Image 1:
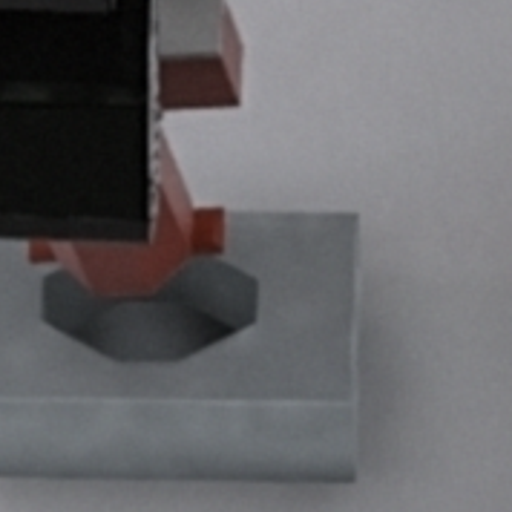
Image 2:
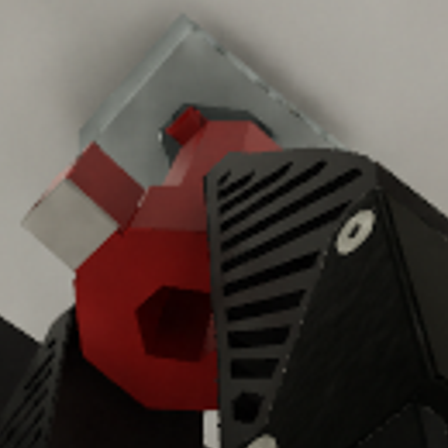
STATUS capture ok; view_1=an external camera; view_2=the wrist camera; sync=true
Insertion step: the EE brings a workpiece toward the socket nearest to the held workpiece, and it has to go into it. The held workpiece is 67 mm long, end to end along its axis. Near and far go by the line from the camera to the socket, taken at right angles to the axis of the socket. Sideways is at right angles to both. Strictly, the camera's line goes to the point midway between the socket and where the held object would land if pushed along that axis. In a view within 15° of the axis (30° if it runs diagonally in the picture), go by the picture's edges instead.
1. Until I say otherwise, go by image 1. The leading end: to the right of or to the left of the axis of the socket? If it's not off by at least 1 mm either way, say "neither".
Left
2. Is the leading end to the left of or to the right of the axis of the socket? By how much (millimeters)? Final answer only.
2 mm left
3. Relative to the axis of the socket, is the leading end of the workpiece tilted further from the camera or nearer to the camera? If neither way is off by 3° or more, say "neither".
Further
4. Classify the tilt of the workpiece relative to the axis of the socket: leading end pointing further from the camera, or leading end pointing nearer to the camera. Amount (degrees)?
11° further
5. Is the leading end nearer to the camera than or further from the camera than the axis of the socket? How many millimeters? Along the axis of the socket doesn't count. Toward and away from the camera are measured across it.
3 mm further
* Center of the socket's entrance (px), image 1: [149, 300]
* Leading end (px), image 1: [129, 241]
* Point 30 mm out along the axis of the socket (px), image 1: [141, 172]
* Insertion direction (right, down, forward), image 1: [0.08, 0.61, 0.79]
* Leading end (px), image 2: [233, 163]
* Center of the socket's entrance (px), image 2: [228, 164]
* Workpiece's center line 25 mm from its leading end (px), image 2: [218, 211]
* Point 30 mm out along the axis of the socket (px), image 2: [250, 211]
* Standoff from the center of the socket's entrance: 11 mm
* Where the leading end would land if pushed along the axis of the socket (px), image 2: [226, 148]
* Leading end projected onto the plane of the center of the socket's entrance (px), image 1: [132, 287]
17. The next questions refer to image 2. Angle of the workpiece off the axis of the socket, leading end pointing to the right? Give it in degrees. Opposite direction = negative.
15
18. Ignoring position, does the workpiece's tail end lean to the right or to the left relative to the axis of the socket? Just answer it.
Left
